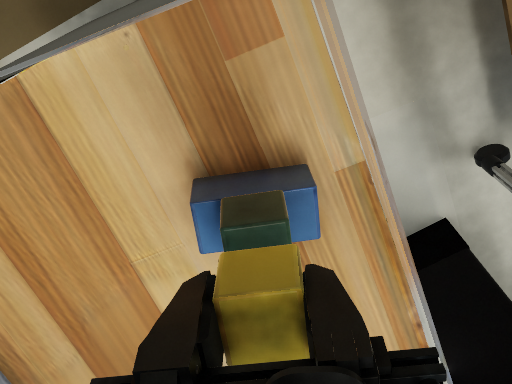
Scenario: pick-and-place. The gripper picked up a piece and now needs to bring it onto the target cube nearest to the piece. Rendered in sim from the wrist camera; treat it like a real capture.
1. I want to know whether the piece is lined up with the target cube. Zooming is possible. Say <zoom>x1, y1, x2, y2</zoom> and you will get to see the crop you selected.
<zoom>170, 150, 400, 380</zoom>
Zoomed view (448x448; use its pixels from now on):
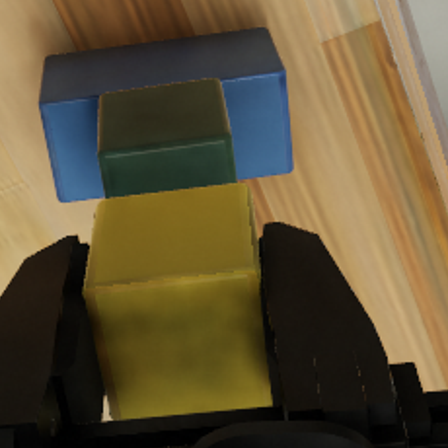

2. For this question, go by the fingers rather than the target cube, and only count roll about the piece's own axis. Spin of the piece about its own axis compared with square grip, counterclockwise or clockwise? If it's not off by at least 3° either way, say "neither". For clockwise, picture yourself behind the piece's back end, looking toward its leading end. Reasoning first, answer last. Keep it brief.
Across its leading end, its midline runs from (108, 263) to (259, 245)
Square in the fingers, that would run from (108, 262) to (259, 246)
So it's rolled about 1° counterclockwise
So: neither

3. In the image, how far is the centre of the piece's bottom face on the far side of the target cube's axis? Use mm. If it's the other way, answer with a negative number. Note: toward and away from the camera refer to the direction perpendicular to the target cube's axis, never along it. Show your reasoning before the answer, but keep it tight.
Leading end at (183, 254), target cube at (173, 204)
Gap along the axis ≈ 23.7 mm
Pushed straight on, it lands at (176, 190)
Its miss has a component of 13.4 px closer to the camera
Scale that way ≈ 3.92 px/mm
Offset = 13.4 / 3.92 = 3.4 mm
So: -3.4

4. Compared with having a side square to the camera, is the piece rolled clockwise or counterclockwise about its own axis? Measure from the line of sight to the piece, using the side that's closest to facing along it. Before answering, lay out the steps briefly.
Across its leading end, its midline runs from (108, 263) to (259, 245)
Square to the camera, that would run from (107, 253) to (259, 255)
So it's rolled about 9° counterclockwise
So: Counterclockwise

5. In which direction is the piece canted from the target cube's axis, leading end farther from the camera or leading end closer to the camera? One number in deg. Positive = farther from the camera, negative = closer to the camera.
+1

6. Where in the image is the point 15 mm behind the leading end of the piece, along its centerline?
(182, 301)

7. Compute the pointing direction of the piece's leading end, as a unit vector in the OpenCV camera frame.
[0.02, -0.41, 0.91]

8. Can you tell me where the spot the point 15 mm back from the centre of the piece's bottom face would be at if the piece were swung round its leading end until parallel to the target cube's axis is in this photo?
(188, 302)

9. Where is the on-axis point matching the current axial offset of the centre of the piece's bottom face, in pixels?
(179, 269)
